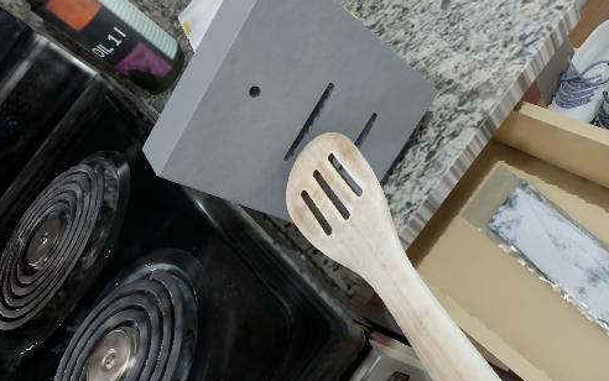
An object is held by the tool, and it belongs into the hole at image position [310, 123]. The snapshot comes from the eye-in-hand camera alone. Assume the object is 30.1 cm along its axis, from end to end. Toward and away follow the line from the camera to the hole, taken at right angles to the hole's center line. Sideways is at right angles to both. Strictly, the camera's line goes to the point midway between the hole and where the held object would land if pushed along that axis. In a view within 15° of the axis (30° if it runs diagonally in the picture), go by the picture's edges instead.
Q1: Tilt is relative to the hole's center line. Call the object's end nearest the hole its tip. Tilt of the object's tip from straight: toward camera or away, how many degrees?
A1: Away, 2°
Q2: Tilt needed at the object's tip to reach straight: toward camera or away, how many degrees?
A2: Toward, 2°
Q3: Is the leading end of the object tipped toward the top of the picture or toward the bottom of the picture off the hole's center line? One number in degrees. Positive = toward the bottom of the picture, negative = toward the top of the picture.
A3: -8
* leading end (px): (302, 153)
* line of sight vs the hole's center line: 35°
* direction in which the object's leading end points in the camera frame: [-0.45, -0.59, 0.67]
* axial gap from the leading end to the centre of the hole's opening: 13.2 mm
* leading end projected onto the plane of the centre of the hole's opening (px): (293, 144)
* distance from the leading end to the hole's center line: 17.3 mm
